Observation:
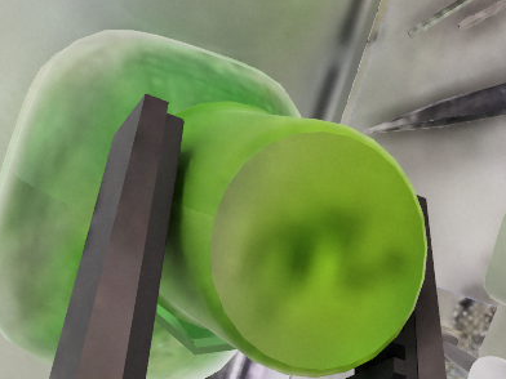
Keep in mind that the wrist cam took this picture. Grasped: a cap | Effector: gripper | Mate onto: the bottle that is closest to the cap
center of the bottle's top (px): [221, 277]
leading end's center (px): [224, 212]
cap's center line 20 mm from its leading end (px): [273, 222]
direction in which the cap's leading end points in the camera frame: [-0.33, 0.09, 0.94]
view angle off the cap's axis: 21°
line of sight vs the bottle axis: 21°
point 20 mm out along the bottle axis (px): [253, 306]
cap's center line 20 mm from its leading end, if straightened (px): [262, 235]
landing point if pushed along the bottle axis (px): [194, 193]
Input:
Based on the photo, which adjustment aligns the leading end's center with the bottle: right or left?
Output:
right
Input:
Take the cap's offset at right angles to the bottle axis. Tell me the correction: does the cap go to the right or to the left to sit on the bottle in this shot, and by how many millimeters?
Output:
To the right, 5.6 millimeters
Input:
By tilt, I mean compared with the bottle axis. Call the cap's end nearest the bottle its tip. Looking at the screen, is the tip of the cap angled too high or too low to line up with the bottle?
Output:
Too low
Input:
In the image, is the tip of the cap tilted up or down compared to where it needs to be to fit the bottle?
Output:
down
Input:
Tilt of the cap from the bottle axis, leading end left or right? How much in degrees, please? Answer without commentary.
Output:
5° left
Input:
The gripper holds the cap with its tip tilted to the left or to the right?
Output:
The tip is tilted to the left.
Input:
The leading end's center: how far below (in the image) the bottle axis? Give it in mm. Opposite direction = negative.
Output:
-16.6
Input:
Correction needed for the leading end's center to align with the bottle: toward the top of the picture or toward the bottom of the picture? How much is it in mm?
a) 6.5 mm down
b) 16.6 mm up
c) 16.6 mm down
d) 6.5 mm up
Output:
c
